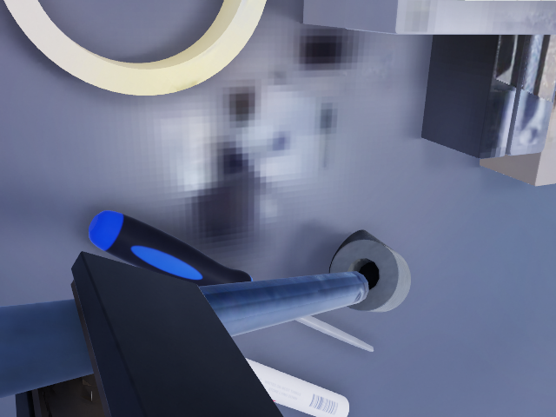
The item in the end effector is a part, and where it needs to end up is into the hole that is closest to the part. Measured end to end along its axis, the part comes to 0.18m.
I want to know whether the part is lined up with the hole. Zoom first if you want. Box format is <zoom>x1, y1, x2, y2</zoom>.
<zoom>310, 210, 440, 340</zoom>
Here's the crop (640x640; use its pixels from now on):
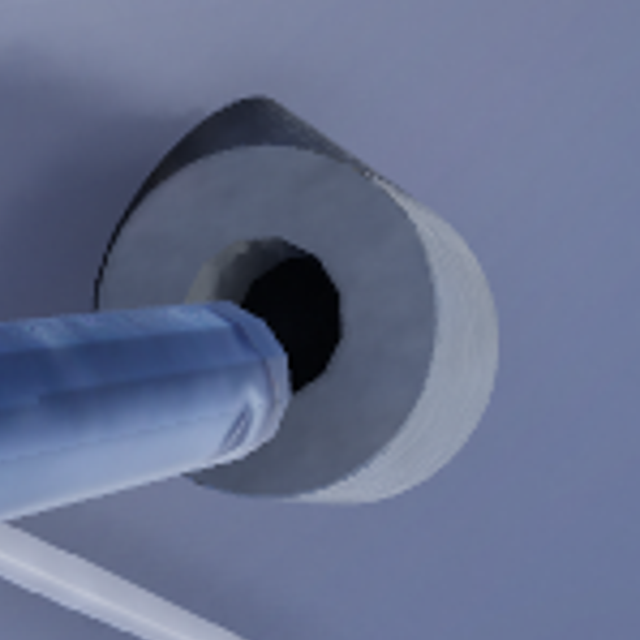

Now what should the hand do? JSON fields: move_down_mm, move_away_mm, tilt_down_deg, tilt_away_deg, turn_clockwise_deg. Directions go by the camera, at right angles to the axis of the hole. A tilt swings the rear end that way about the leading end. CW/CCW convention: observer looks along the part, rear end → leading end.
{"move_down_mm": -6.6, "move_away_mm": 3.3, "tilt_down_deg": -7, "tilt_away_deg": -1, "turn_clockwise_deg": 0}
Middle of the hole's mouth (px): [262, 318]
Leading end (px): [214, 380]
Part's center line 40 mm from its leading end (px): [42, 411]
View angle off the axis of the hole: 16 degrees
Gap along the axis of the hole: 21.8 mm
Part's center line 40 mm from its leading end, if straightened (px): [62, 349]
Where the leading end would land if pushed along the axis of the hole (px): [279, 393]
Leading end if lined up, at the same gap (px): [196, 298]
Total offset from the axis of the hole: 7.4 mm
